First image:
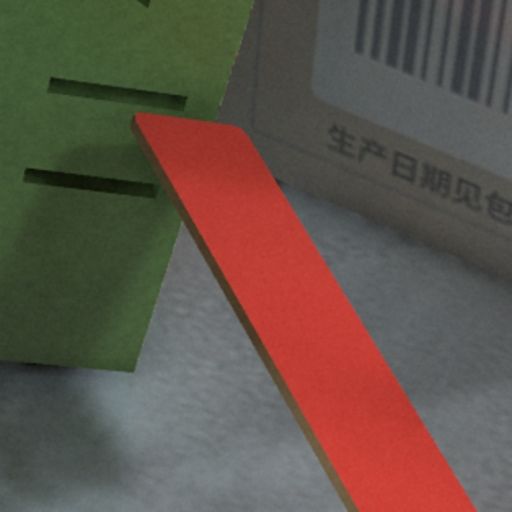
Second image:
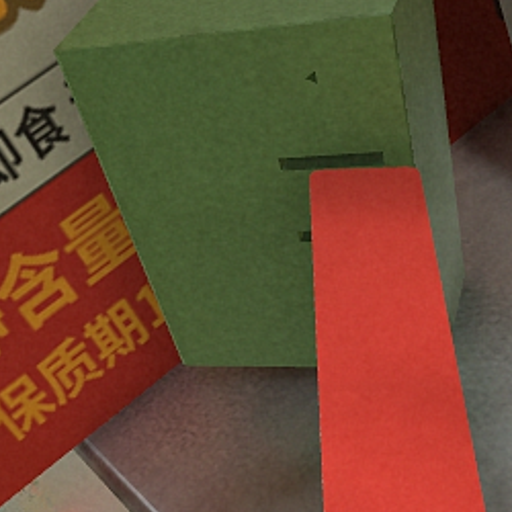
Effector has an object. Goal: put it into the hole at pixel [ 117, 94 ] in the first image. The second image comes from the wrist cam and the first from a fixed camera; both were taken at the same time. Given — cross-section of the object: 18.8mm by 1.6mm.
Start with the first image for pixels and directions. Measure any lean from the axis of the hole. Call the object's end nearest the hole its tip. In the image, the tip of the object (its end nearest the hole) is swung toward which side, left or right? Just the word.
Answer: left
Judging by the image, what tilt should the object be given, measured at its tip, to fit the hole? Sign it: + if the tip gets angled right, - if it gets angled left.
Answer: 13°
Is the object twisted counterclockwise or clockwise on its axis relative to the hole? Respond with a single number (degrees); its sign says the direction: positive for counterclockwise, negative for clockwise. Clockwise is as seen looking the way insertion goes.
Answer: -11
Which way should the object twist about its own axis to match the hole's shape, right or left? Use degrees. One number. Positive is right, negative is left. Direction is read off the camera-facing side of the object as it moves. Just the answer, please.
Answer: -11
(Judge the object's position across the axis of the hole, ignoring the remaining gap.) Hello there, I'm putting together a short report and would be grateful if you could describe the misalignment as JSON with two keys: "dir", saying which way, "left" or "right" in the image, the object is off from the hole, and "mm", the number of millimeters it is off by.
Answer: {"dir": "right", "mm": 8.4}
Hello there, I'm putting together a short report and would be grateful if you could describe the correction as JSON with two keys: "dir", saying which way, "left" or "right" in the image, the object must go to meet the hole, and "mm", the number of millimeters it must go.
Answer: {"dir": "left", "mm": 8.4}
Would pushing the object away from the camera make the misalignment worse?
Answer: Yes
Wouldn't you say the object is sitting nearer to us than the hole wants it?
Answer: No
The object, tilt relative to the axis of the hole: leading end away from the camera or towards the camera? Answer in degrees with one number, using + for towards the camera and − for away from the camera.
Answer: 8
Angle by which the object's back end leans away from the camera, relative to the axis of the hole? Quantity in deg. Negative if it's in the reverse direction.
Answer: 8
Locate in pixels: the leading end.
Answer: [184, 123]
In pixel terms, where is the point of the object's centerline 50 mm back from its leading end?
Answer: [331, 372]
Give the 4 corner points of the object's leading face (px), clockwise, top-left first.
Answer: [131, 111], [241, 126], [236, 134], [126, 119]
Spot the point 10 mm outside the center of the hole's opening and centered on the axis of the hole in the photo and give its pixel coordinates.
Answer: [126, 136]
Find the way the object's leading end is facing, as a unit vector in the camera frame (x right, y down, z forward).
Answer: [-0.44, -0.67, 0.60]
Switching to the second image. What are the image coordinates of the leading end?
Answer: [363, 172]
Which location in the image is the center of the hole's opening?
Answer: [330, 161]
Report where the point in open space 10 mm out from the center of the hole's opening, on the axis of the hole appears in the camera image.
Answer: [317, 192]
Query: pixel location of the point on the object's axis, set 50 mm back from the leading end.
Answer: [387, 372]
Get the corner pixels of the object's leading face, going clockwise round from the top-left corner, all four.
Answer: [310, 170], [417, 166], [417, 174], [310, 178]
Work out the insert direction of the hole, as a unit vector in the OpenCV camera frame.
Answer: [0.24, -0.73, 0.64]
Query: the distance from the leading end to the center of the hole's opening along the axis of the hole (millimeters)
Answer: 7.7 mm
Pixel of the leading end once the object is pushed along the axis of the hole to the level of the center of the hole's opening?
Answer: [372, 148]
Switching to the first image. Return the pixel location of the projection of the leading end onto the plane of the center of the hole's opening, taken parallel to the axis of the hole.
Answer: [177, 90]
